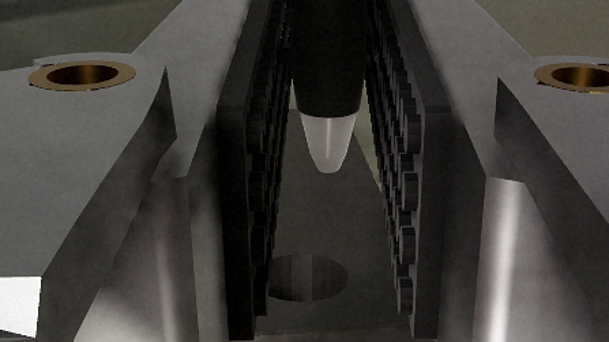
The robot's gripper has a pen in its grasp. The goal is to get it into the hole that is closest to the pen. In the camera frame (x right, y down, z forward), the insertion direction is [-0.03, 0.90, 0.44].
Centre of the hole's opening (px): (301, 276)
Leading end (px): (328, 169)
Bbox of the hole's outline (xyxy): [252, 254, 349, 301]
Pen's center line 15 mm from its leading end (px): (328, 76)
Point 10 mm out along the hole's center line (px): (301, 224)
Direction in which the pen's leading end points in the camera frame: [-0.01, 0.90, 0.43]
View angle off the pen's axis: 68.1 degrees
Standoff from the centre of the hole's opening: 21 mm
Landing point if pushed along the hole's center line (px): (325, 284)

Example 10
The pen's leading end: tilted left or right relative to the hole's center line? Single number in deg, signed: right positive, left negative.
1.1

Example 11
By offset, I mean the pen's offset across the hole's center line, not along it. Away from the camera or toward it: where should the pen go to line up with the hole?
Away from it

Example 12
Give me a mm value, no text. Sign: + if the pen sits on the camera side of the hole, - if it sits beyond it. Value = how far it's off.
3
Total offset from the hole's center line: 5 mm
